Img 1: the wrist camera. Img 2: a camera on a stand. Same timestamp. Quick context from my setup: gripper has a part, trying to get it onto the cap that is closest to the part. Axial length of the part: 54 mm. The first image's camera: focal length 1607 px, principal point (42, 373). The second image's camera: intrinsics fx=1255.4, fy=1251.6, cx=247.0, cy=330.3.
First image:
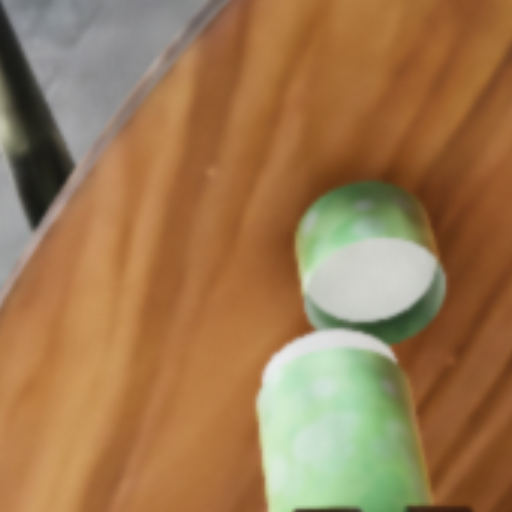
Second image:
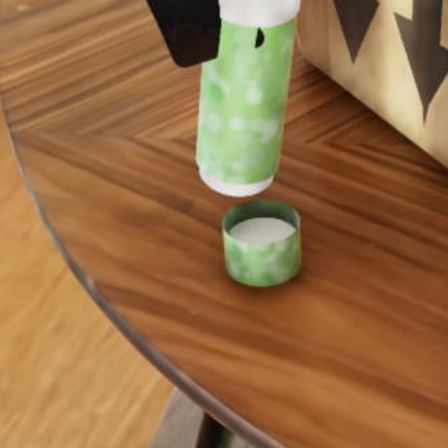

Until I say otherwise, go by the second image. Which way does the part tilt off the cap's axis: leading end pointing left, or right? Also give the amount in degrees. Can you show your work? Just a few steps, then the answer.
Leading end at (236, 177)
30 mm back along its center line: (246, 58)
If it were straight, that would be at (227, 56)
The difference has a component of 18.8 px right
At about 4.88 px/mm, that's 18.8 / 4.88 = 3.9 mm
Its back end leans asin(3.9 / 30) = 7° that way, so its leading end points left
So: left, 7 degrees
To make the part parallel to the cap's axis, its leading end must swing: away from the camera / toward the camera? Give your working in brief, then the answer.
If it were straight, the part would be seen about 56° from end-on
It's seen about 54° from end-on
Its back end leans 56 - 54 = 2° toward the camera, so its leading end points away from the camera
So: toward
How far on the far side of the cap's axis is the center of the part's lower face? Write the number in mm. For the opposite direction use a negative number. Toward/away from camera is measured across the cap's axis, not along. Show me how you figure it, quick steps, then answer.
The second image: leading end at (236, 177), cap at (262, 237)
The first image: leading end at (328, 370), cap at (370, 273)
Let g be the gap along the axis, d the offset away from the second image's camera, and s the offset to the right in the second image
s ≈ -5.1 mm
In the second image it looks 13.6 mm out along the axis: 0.8 g + 0.6 d + 0.01 s = 13.6
In the first image it looks -7.3 mm across the axis (right is positive): 0.99 d + 0.11 s = -7.3
Solving: g = 22.2 mm, d = -6.8 mm
So: -6.8
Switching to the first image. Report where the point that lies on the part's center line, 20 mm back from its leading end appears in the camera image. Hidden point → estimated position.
(350, 502)
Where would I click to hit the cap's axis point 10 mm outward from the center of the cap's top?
(380, 320)
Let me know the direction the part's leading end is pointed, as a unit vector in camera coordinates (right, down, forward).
[0.00, -0.74, 0.67]
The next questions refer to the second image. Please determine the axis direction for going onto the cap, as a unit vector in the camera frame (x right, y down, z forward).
[0.05, 0.75, 0.66]
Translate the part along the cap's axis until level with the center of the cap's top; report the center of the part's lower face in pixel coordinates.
(241, 256)
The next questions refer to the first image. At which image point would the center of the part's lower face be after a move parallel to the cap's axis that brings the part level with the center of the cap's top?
(309, 260)
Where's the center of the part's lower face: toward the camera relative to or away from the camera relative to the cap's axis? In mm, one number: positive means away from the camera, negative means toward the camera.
-4.2
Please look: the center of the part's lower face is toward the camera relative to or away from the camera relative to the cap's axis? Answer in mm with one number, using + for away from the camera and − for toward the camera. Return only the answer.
-4.2
